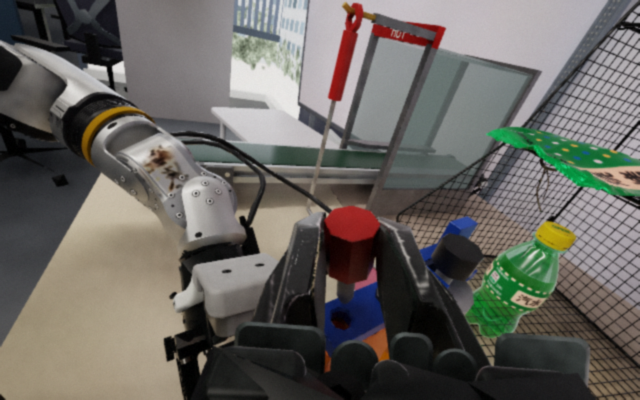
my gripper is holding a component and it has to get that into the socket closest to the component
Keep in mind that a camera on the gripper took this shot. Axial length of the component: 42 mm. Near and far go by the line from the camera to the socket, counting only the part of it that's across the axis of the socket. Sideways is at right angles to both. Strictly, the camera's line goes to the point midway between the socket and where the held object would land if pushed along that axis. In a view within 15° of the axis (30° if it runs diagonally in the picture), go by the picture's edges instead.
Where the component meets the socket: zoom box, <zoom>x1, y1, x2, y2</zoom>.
<zoom>290, 220, 410, 340</zoom>
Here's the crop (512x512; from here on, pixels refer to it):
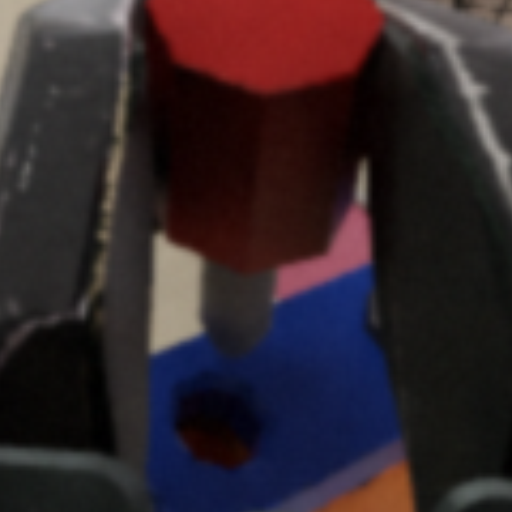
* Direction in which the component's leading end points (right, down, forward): [-0.01, 0.81, 0.58]
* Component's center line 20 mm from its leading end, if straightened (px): (293, 193)
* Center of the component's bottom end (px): (232, 340)
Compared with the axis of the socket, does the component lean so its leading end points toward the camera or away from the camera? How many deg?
Away, 9°
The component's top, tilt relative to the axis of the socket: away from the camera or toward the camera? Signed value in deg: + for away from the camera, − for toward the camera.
-9
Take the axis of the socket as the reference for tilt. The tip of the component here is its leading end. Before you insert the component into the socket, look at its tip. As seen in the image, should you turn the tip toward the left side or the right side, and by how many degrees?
The left side, 10 degrees
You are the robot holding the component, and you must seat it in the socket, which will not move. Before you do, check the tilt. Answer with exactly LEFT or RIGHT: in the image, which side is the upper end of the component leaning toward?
LEFT
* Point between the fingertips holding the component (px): (252, 7)
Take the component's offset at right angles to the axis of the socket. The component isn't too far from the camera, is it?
Yes, it is.
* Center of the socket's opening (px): (221, 420)
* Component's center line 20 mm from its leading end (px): (246, 201)
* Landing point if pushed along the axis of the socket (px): (222, 366)
